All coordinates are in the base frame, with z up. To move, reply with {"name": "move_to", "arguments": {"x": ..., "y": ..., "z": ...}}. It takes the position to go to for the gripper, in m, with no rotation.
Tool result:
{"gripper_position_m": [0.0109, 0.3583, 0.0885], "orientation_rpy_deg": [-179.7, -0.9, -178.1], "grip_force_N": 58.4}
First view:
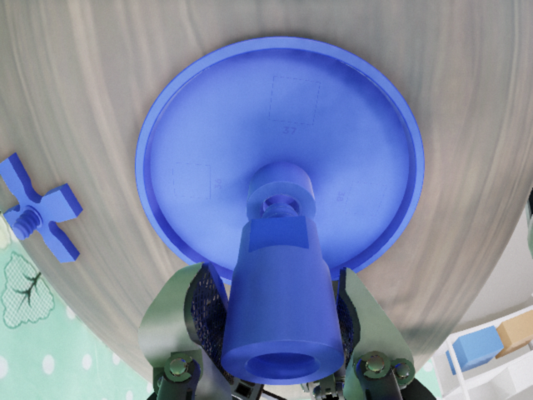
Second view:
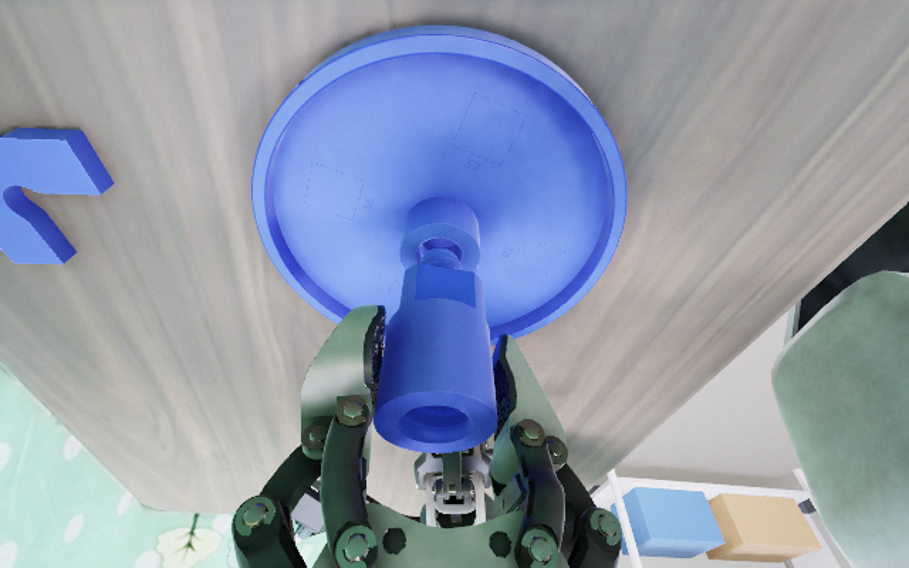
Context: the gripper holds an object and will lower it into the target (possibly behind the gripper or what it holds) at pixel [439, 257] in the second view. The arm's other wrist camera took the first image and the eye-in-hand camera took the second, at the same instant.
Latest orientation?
[-179.7, -0.9, -178.1]
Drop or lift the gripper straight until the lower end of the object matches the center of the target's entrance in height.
{"name": "move_to", "arguments": {"x": 0.0109, "y": 0.3583, "z": 0.0797}}
